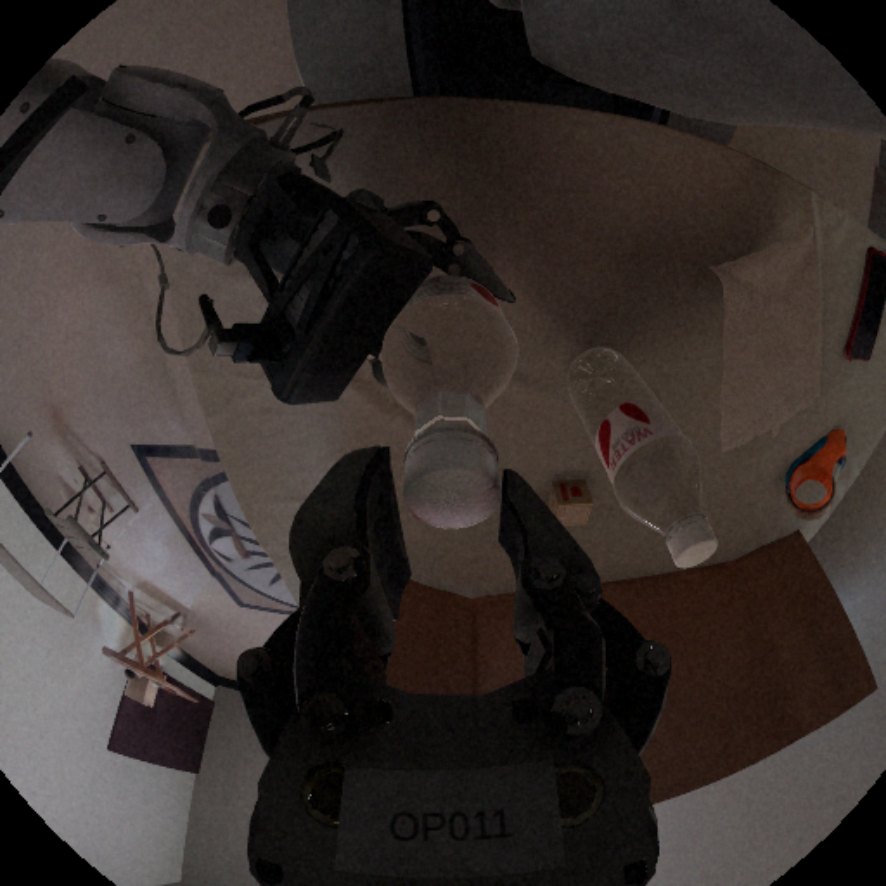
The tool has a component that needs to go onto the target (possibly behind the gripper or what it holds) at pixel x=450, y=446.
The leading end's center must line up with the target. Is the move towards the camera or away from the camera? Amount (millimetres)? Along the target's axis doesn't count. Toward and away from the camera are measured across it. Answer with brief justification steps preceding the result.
Leading end at (451, 460), target at (450, 446)
Gap along the axis ≈ 2.1 mm
Pushed straight on, it lands at (451, 457)
Its miss has a component of 10.4 px away from the camera
Scale that way ≈ 2.13 px/mm
Offset = 10.4 / 2.13 = 4.9 mm
=> 4.9 mm towards

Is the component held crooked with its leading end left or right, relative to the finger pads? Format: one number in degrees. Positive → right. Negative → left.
0
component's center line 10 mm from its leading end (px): (451, 481)
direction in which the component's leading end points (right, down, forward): [0.01, -0.66, 0.75]
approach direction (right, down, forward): [0.02, -0.63, 0.77]
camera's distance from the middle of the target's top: 13.4 cm
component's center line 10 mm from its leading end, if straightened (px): (451, 480)
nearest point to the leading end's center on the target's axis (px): (450, 450)
